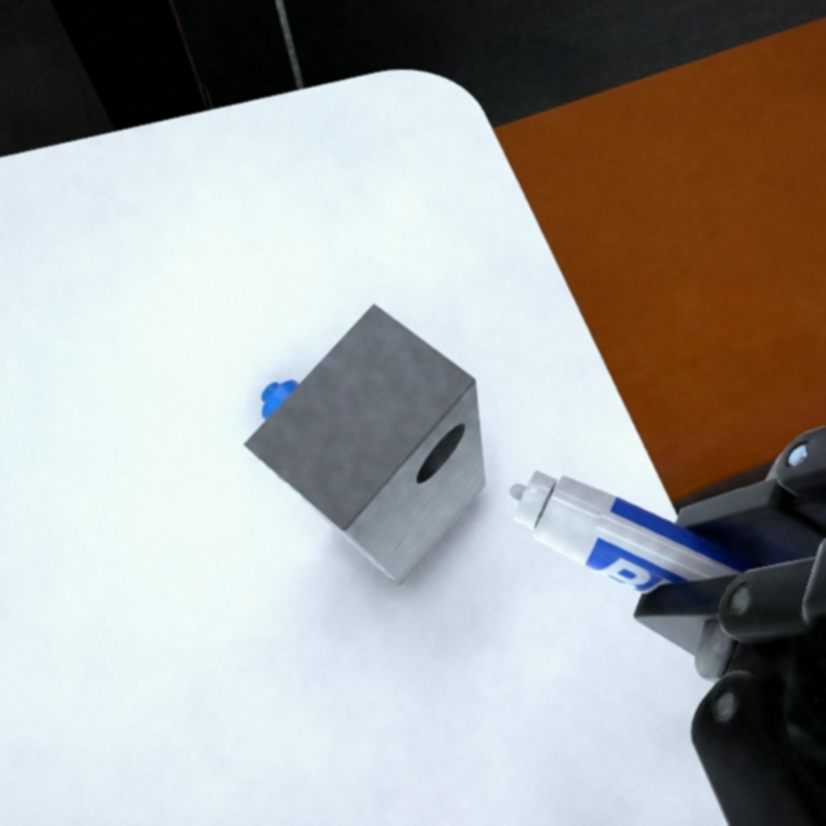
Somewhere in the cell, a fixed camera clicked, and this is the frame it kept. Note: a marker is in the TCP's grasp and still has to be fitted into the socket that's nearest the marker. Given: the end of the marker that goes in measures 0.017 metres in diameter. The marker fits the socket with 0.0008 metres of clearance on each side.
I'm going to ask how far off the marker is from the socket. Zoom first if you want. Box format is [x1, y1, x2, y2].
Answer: [280, 250, 720, 690]
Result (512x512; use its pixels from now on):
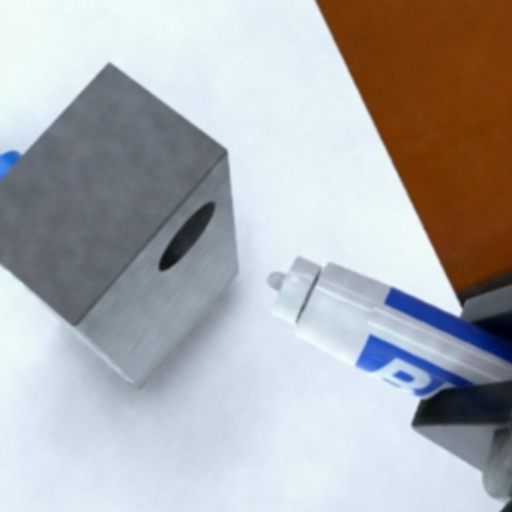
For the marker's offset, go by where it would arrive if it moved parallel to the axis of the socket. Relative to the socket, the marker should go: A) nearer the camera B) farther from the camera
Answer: B
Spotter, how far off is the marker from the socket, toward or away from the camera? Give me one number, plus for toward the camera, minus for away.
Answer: +6.7 mm
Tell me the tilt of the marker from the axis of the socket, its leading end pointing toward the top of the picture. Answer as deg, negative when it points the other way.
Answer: -13
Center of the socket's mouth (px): [187, 236]
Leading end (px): [268, 276]
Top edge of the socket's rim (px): [214, 202]
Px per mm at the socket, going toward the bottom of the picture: 4.7
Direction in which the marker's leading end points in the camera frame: [-0.88, -0.41, 0.26]
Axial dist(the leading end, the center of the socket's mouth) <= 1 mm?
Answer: No
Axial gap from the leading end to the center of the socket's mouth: 19.6 mm
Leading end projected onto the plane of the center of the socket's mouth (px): [192, 217]
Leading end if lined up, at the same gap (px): [260, 294]
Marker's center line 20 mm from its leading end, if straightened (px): [350, 340]
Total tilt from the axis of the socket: 13°
